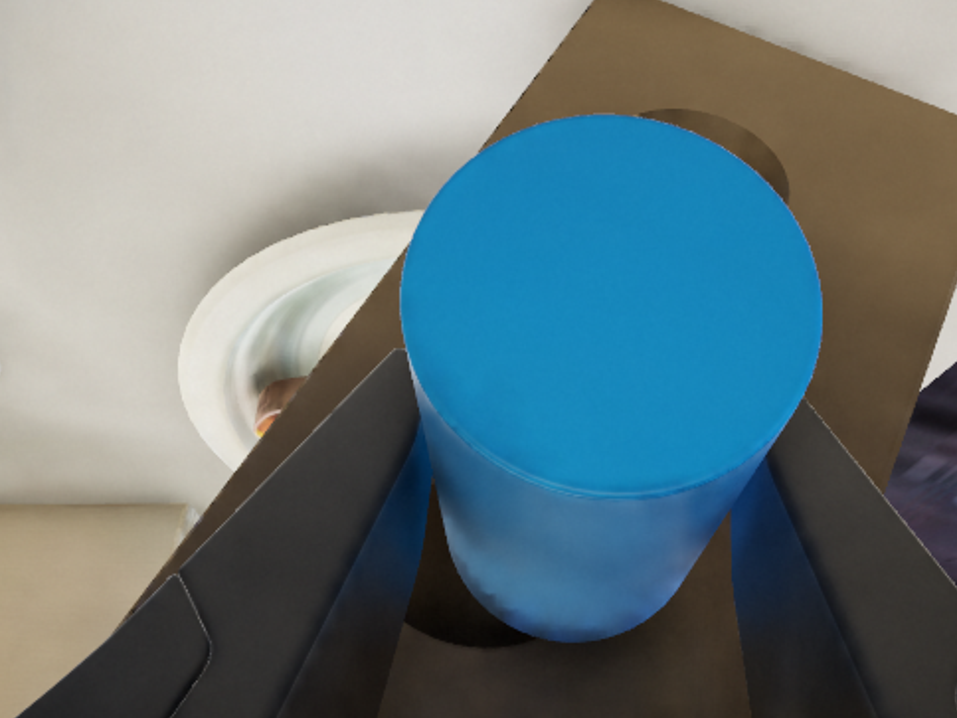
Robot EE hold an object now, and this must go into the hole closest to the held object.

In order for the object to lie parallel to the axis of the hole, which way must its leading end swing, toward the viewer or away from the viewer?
toward

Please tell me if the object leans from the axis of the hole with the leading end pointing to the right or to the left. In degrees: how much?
right, 1 degree
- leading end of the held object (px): (573, 515)
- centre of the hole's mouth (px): (487, 527)
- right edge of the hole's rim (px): (614, 544)
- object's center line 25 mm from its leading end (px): (585, 448)
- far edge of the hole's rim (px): (505, 422)
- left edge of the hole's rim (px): (359, 510)
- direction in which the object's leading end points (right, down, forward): [-0.09, 0.34, 0.94]
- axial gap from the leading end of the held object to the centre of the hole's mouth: 5.5 mm
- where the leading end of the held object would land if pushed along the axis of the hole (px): (568, 538)
